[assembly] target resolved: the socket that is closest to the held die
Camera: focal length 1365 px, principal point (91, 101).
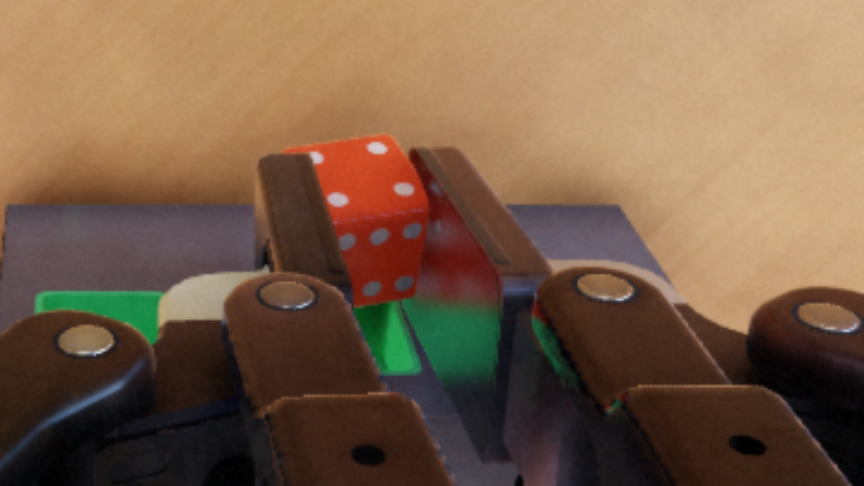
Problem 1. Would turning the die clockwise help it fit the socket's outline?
Yes.

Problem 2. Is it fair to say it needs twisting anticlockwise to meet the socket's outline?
No

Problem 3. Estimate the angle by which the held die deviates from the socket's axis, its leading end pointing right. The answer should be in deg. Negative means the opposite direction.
-0.7

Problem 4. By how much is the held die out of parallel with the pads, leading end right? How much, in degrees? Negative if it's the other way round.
+0.1

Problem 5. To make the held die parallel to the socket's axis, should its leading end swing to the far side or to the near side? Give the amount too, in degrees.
Near side, 8.4°

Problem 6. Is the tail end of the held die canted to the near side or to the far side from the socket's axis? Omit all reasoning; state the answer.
Near side

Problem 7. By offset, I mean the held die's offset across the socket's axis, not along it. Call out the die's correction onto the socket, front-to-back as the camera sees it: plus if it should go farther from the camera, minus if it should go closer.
-3 mm

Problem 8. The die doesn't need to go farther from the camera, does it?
No, it doesn't.

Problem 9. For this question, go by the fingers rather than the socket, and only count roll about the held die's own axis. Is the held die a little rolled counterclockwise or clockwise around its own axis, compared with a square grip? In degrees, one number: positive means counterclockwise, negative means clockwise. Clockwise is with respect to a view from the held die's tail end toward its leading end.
+11.3
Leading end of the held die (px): (346, 269)
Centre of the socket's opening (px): (339, 331)
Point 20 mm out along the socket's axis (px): (354, 194)
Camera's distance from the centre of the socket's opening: 17.8 cm
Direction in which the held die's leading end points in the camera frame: [0.02, 0.82, 0.58]
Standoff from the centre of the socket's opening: 7 mm
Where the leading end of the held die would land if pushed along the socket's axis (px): (341, 316)
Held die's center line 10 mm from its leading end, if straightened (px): (353, 200)
